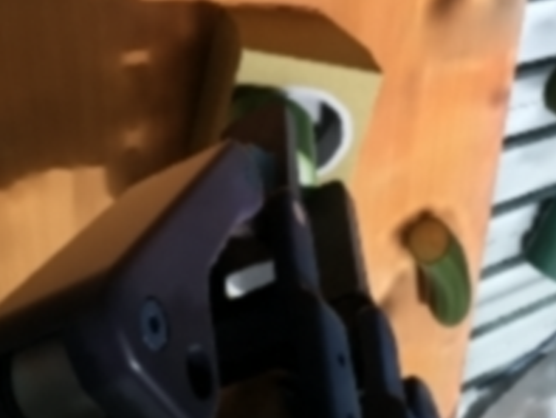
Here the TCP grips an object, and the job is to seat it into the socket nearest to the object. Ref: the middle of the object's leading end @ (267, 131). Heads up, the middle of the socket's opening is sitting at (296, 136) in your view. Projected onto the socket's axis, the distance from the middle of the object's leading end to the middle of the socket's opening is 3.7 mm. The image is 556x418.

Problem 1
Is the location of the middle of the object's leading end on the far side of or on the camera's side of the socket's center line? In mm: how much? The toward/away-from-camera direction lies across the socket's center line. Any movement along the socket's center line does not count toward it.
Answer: camera's side, 7.2 mm
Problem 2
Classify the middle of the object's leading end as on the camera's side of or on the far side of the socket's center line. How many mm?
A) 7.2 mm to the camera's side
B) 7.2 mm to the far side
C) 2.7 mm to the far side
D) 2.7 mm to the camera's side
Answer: A
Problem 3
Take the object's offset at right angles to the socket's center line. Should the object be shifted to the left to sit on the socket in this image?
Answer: No
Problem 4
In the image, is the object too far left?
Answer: Yes
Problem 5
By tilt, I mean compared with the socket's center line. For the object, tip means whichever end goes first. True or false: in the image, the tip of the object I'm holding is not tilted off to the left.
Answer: True
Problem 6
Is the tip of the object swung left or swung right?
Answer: It's swung right.
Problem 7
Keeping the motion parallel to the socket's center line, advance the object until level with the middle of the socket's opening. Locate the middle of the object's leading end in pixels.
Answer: (266, 124)
